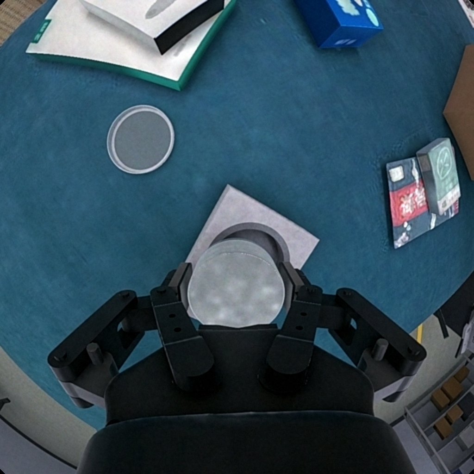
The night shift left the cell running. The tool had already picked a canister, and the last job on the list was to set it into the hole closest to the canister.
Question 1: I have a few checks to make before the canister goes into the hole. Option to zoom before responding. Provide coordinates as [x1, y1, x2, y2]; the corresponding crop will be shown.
[160, 180, 350, 370]
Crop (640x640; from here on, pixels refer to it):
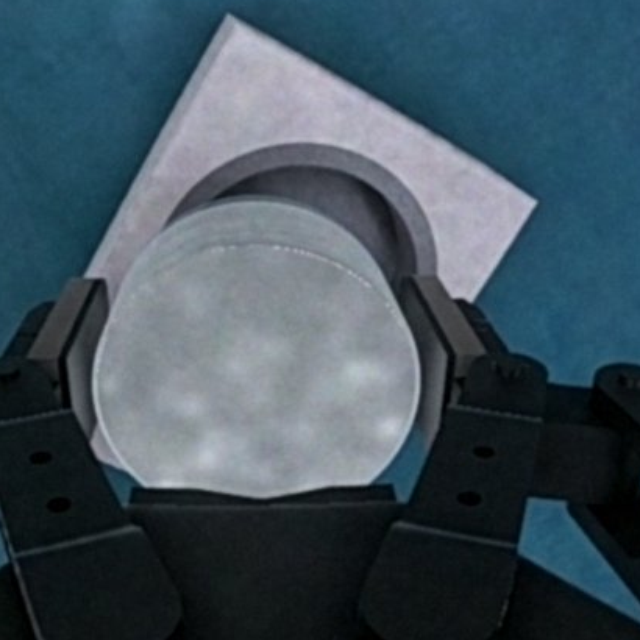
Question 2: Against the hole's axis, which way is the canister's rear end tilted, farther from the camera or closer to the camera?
Closer
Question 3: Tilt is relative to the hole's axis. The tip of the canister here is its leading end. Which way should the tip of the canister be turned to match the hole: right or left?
Left
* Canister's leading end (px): (253, 324)
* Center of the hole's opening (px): (297, 285)
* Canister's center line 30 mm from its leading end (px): (257, 397)
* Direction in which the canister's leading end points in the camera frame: [-0.03, -0.26, 0.97]
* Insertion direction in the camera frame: [-0.09, -0.29, 0.95]
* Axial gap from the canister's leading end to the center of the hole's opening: 19 mm
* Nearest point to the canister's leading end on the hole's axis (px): (310, 321)
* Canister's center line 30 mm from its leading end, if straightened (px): (269, 401)
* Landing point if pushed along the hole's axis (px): (246, 288)
